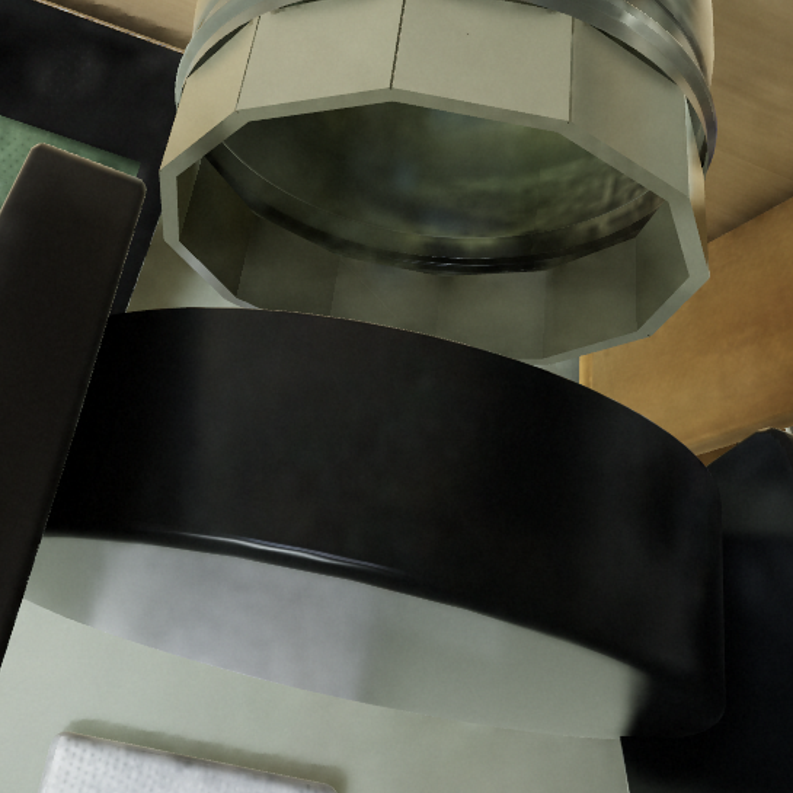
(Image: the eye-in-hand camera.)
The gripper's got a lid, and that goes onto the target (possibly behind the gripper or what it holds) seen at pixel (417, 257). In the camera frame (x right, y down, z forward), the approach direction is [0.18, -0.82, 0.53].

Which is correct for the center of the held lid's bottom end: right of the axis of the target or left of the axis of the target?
left
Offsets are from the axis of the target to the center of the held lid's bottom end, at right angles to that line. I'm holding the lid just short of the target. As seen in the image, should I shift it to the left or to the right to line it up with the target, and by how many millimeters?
To the right, 3 mm
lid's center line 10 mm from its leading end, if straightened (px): (331, 604)
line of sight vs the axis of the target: 61.5°
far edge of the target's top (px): (400, 360)
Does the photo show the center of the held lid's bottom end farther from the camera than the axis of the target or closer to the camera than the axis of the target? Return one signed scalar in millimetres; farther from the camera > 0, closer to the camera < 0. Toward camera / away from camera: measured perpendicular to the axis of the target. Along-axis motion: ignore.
2
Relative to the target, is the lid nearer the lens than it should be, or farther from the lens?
Farther
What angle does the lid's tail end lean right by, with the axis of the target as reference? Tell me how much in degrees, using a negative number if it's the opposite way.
-1.4
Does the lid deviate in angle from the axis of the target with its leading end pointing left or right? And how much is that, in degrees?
1.4° right
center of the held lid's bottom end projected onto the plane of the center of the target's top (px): (380, 261)
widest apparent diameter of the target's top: 557 px
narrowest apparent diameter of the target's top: 267 px
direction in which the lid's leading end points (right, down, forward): [0.21, -0.81, 0.55]
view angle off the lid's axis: 72.4°
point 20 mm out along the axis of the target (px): (387, 499)
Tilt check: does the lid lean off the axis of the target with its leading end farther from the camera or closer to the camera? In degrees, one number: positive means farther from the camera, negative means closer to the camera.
1.1
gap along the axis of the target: 17 mm
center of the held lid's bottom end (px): (351, 463)
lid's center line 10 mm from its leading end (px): (327, 603)
